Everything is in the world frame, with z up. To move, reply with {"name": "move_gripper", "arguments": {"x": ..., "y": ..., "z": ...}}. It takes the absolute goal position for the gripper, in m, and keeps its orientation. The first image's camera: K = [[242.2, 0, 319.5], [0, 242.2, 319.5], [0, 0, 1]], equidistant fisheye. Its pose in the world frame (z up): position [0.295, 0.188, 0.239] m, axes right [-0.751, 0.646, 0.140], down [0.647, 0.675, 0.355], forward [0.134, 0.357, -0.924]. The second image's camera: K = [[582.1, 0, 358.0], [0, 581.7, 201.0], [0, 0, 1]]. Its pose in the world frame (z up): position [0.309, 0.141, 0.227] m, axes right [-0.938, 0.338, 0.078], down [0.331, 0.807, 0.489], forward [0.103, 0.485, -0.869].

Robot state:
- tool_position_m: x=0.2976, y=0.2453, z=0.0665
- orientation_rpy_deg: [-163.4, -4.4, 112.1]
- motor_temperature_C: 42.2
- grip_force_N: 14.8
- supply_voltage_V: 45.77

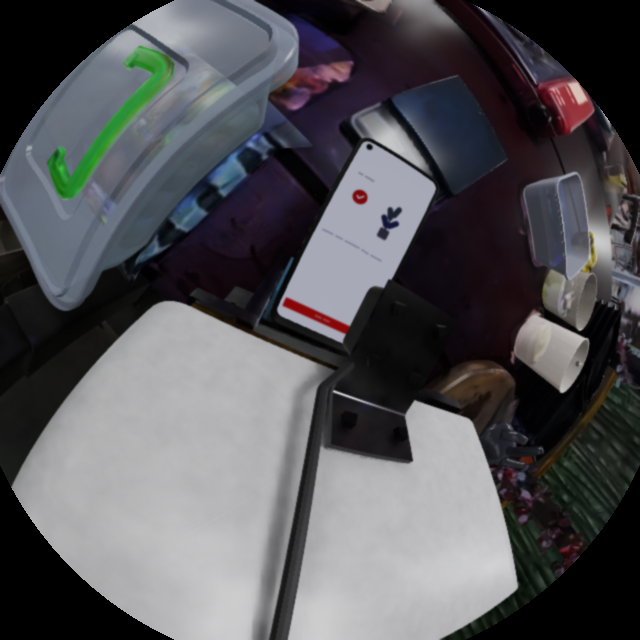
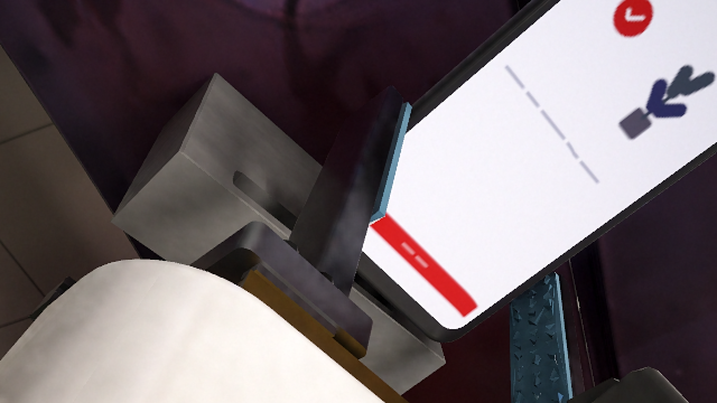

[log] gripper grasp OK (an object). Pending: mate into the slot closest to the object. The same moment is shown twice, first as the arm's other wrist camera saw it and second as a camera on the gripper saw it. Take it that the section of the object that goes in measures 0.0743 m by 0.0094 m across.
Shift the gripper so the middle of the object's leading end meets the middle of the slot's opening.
{"name": "move_gripper", "arguments": {"x": 0.3104, "y": 0.2302, "z": 0.0566}}
